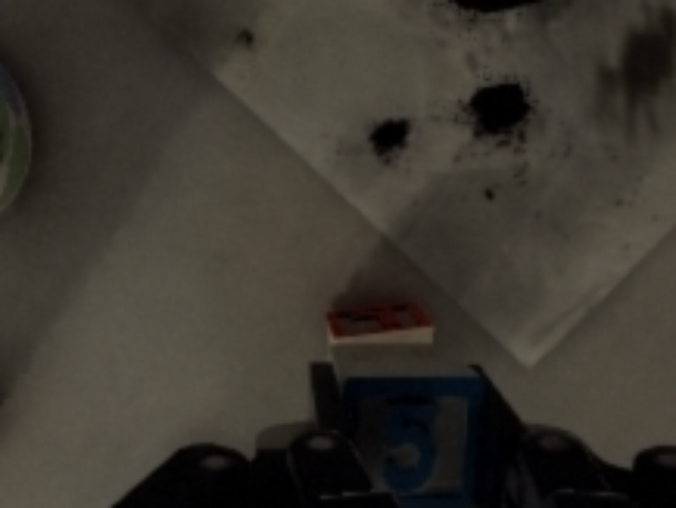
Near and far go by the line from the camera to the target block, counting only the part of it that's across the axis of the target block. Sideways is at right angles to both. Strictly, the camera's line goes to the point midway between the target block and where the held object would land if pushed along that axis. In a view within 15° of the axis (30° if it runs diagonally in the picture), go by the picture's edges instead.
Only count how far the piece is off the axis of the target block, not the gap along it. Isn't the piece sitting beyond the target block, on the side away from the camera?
No

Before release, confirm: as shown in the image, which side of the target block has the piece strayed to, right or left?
Left

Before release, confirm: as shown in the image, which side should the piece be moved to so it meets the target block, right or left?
Right

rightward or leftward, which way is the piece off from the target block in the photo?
leftward

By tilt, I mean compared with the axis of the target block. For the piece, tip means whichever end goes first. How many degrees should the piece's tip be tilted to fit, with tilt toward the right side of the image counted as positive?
3°

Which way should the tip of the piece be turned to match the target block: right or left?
Right

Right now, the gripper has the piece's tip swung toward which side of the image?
Left

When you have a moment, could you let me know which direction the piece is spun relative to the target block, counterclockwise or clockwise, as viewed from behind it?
Clockwise

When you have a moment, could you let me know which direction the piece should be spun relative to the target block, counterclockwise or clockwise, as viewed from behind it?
Counterclockwise

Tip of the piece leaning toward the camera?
No

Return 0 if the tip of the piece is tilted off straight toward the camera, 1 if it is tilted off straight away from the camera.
1

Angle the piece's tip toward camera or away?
toward
